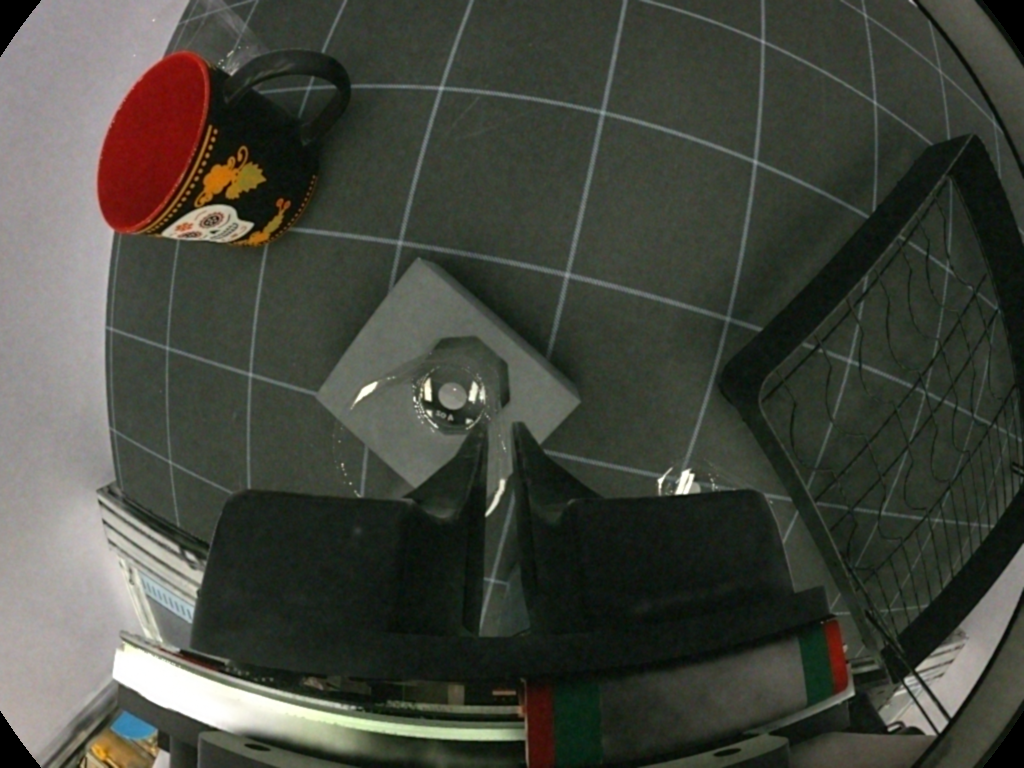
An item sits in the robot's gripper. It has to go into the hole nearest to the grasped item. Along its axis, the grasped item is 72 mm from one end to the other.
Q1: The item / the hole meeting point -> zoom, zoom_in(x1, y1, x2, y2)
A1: zoom_in(340, 310, 550, 520)
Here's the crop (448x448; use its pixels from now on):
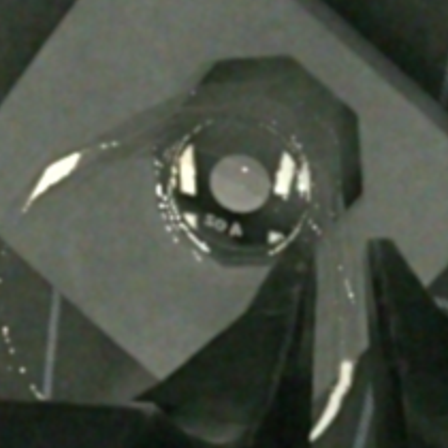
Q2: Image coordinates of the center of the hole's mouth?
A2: (254, 164)
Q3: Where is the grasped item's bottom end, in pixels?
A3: (246, 173)
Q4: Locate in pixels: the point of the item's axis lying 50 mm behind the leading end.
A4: (194, 268)
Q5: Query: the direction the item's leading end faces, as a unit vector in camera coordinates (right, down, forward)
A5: [0.07, -0.33, 0.94]
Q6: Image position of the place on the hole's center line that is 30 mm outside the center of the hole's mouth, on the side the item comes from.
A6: (225, 192)
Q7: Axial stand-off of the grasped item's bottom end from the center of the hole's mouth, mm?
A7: 5.9 mm
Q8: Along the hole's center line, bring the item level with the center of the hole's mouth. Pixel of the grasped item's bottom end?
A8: (251, 168)
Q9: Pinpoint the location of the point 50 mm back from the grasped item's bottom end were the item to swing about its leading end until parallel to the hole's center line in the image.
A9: (187, 231)
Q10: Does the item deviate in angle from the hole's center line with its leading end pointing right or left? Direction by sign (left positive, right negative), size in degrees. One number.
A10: 1
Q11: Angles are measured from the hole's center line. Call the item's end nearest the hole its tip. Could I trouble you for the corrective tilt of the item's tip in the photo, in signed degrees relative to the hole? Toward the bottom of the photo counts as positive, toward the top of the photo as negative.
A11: +8°
